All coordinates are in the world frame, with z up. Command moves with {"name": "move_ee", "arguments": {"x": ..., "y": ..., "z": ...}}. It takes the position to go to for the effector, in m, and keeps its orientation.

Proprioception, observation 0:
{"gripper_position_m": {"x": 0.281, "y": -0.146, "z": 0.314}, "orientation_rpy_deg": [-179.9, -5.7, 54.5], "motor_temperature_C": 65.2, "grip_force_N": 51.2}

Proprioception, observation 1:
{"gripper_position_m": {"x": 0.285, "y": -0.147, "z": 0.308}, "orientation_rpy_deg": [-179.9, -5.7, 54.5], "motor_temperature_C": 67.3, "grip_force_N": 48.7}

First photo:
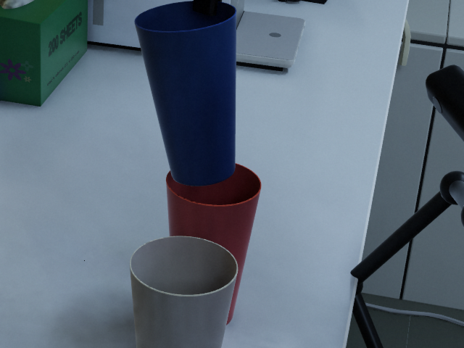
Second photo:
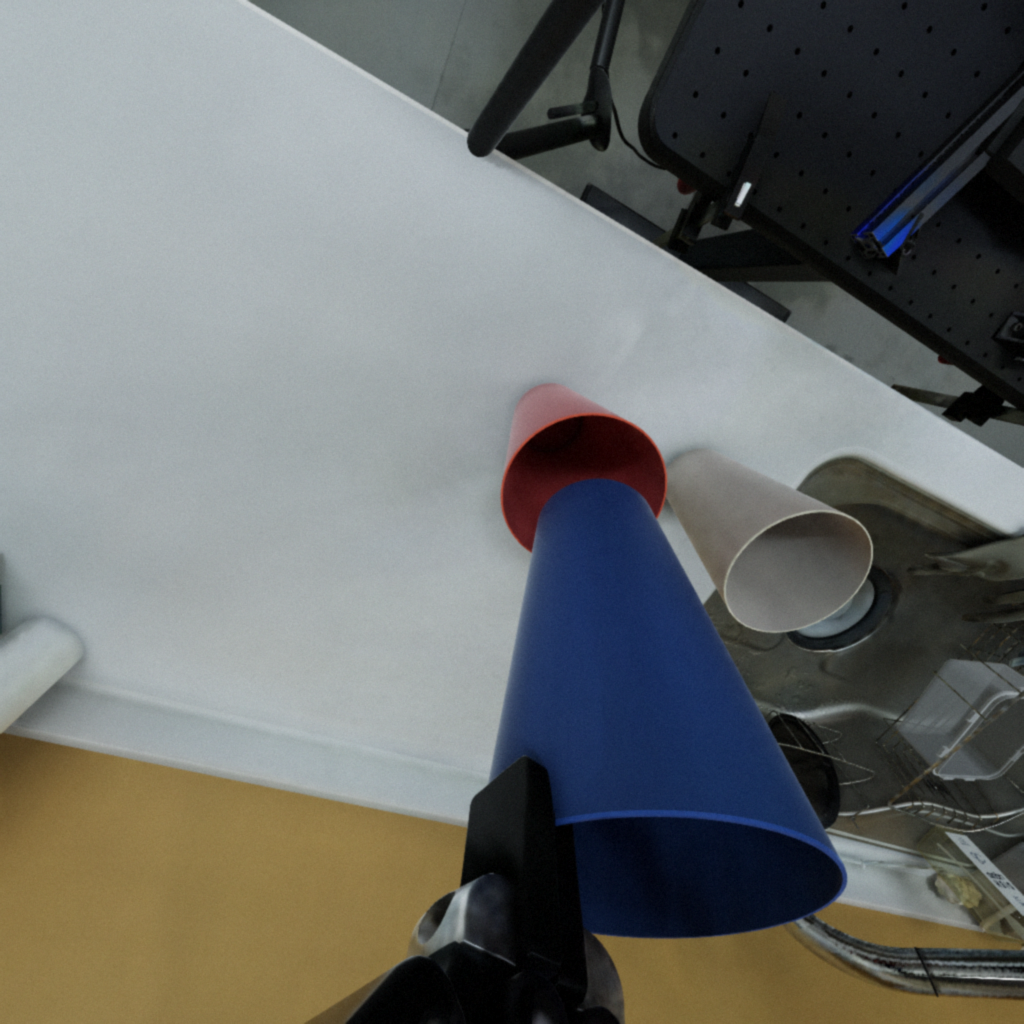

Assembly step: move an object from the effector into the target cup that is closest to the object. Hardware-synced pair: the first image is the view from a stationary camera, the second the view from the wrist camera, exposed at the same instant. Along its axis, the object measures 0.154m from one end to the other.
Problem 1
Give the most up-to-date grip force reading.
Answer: 48.7 N
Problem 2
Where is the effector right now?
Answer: {"x": 0.285, "y": -0.147, "z": 0.308}
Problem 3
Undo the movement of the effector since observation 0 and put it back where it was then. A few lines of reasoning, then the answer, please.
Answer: Now at {"x": 0.285, "y": -0.147, "z": 0.308}
Move by {"x": -0.004, "y": 0.001, "z": 0.006}
x: 0.285 - 0.004 = 0.281
y: -0.147 + 0.001 = -0.146
z: 0.308 + 0.006 = 0.314
Answer: {"name": "move_ee", "arguments": {"x": 0.281, "y": -0.146, "z": 0.314}}
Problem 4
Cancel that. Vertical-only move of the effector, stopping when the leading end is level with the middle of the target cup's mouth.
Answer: {"name": "move_ee", "arguments": {"x": 0.285, "y": -0.147, "z": 0.296}}
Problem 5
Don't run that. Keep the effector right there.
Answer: {"name": "move_ee", "arguments": {"x": 0.285, "y": -0.147, "z": 0.308}}
